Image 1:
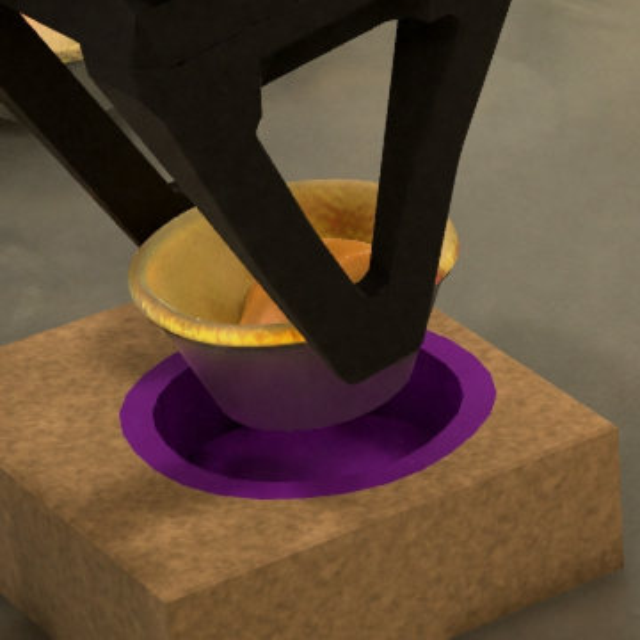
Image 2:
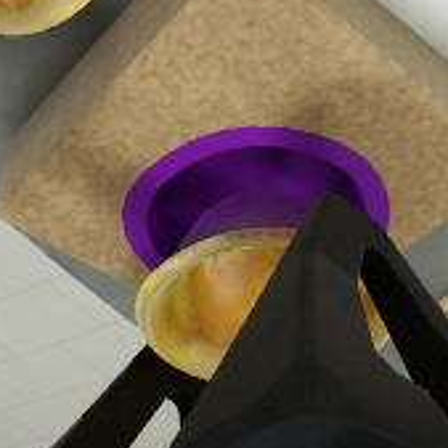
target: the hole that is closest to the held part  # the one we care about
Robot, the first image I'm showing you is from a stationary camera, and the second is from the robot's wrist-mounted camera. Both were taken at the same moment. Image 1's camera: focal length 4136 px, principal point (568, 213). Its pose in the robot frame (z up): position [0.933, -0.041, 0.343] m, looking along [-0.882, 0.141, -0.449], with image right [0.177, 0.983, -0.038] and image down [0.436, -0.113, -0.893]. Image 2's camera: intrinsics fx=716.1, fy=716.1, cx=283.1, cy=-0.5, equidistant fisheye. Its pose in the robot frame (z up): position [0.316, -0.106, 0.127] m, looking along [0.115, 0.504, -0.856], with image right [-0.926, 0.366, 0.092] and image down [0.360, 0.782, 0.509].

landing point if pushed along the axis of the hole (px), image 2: (261, 230)
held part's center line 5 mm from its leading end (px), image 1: (310, 360)
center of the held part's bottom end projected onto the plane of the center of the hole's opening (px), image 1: (316, 403)
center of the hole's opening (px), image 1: (308, 404)
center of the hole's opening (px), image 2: (257, 227)
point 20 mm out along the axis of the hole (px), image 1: (299, 293)
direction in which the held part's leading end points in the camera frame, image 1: [0.13, 0.89, 0.43]
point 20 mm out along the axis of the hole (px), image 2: (264, 300)
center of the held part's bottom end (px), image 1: (315, 387)
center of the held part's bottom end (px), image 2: (262, 240)
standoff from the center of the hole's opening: 2.8 mm
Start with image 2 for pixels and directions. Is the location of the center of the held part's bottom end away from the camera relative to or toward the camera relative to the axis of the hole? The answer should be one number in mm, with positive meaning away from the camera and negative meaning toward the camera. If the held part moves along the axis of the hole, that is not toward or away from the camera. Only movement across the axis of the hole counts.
+1.2
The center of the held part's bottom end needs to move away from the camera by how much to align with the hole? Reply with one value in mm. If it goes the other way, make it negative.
-1.2
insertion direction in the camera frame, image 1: [0.04, 0.89, 0.45]
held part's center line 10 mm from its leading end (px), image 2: (265, 273)
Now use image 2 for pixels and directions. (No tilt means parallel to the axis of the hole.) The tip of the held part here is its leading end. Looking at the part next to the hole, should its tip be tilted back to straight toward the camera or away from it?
Its tip should be tilted back toward the camera.
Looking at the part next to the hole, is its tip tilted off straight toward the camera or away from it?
Its tip is tilted off away from the camera.
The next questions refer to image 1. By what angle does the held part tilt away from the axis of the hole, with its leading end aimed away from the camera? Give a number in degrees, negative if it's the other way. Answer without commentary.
-1
